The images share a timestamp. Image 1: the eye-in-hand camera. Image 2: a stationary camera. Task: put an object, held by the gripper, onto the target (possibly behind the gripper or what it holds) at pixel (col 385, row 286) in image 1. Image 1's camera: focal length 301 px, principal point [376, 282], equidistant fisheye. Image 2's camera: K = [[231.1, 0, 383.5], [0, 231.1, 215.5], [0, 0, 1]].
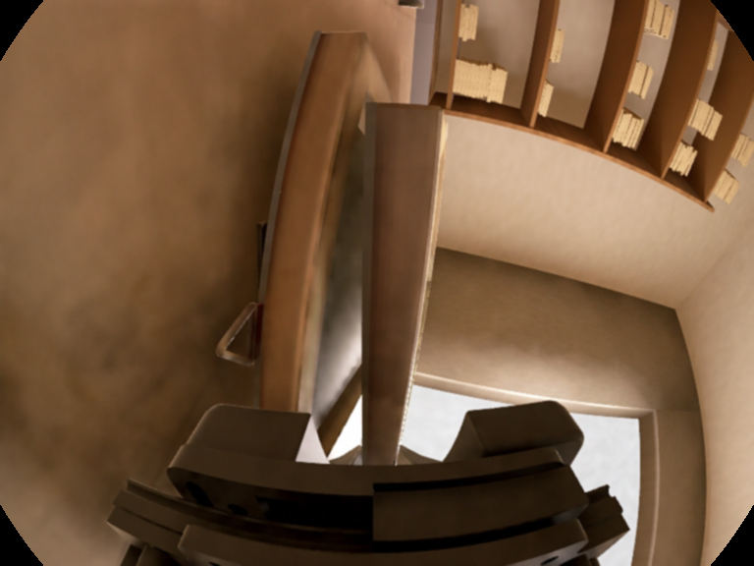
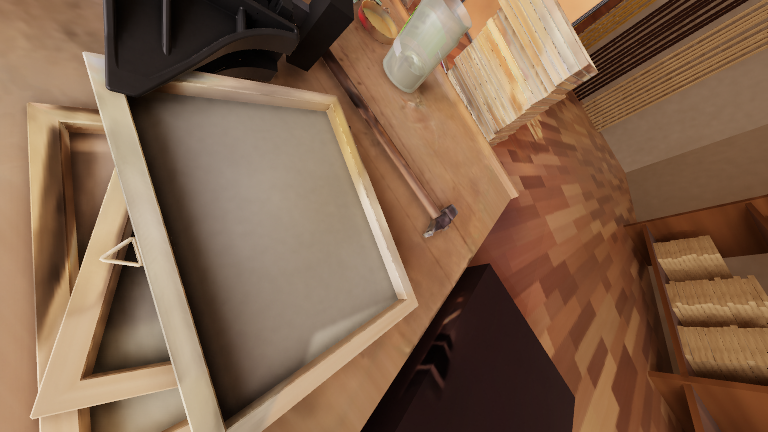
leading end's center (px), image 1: [409, 267]
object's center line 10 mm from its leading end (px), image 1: [425, 269]
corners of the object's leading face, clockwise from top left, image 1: [365, 102], [432, 122], [416, 293], [362, 500]
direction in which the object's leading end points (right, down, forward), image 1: [-0.97, -0.14, 0.18]
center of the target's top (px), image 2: [262, 206]
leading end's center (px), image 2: [281, 220]
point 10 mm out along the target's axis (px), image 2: [264, 201]
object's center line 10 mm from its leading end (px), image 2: [285, 216]
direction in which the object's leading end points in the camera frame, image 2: [-0.62, 0.31, 0.72]
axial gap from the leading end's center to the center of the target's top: 11 mm
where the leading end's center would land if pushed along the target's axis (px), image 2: [278, 224]
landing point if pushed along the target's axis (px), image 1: [392, 263]
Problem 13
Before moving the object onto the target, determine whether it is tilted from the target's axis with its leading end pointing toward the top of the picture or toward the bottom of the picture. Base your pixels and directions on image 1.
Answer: down
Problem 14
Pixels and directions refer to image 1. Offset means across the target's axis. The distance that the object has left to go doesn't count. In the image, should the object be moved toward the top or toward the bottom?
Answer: Bottom
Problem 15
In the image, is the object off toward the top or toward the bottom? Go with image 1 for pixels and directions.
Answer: Top
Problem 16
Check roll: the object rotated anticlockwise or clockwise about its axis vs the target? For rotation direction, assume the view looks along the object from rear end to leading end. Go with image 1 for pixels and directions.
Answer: anticlockwise
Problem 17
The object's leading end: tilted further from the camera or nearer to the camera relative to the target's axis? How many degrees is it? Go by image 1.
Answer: 0 degrees
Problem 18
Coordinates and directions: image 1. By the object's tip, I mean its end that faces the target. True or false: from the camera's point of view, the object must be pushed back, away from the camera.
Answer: False
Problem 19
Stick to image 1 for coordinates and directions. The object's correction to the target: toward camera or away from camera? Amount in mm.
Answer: Toward camera, 11 mm.
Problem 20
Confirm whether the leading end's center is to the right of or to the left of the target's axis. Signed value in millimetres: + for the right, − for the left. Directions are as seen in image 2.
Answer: 16
